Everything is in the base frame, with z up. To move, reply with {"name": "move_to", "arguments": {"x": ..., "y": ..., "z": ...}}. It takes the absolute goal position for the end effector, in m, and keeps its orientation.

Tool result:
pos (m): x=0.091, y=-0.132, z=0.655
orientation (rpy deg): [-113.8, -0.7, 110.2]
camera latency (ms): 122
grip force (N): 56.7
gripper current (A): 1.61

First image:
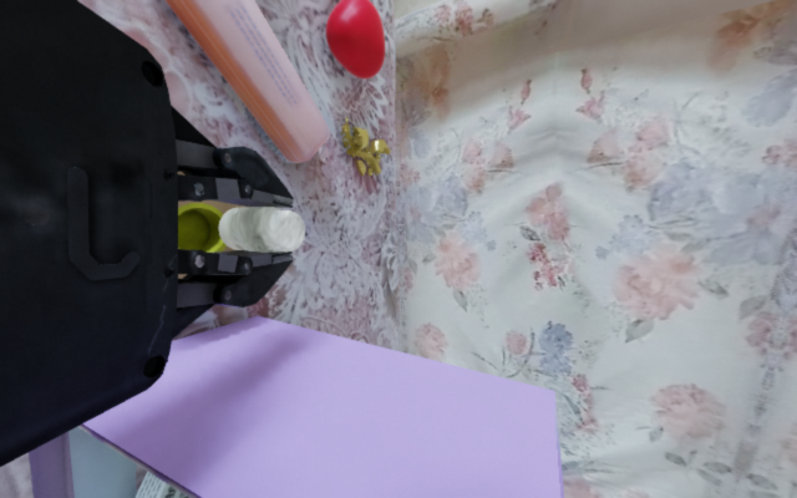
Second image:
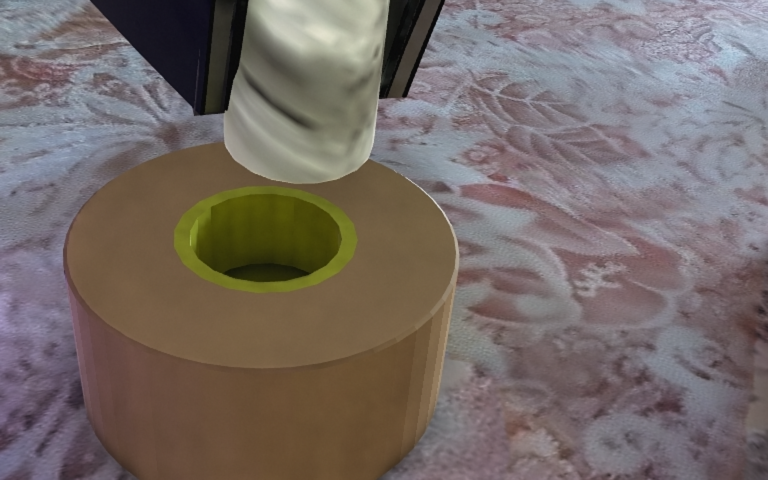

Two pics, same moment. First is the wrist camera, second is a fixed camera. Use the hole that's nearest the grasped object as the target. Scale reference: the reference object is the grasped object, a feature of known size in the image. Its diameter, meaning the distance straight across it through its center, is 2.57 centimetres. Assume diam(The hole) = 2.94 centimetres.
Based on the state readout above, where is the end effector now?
x=0.091, y=-0.132, z=0.655
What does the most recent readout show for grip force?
56.7 N
